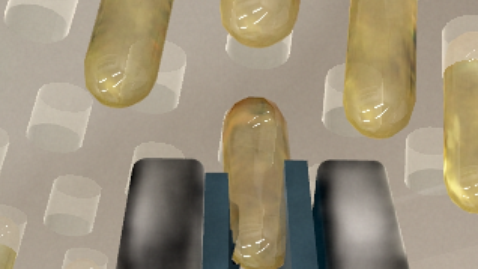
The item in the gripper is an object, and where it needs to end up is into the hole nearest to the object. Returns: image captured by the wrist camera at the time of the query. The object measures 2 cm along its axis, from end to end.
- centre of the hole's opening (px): (257, 50)
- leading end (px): (253, 107)
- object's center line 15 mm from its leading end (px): (260, 222)
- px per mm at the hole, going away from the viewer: 5.9
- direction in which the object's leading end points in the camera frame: [-0.11, -0.52, 0.85]
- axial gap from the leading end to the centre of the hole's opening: 5.2 mm
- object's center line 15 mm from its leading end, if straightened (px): (233, 253)
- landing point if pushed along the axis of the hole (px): (259, 63)
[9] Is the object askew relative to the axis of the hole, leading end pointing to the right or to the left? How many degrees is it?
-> left, 7°
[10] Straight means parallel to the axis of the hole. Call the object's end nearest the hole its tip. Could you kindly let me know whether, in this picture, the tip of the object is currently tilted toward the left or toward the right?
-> The tip is tilted toward the left.
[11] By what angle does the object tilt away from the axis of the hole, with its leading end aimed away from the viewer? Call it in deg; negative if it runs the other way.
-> +18
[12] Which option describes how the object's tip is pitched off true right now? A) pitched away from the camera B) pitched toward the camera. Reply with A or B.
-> A
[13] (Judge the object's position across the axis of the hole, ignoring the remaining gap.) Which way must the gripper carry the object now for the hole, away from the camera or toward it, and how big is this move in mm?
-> Toward the camera, 2.0 mm.
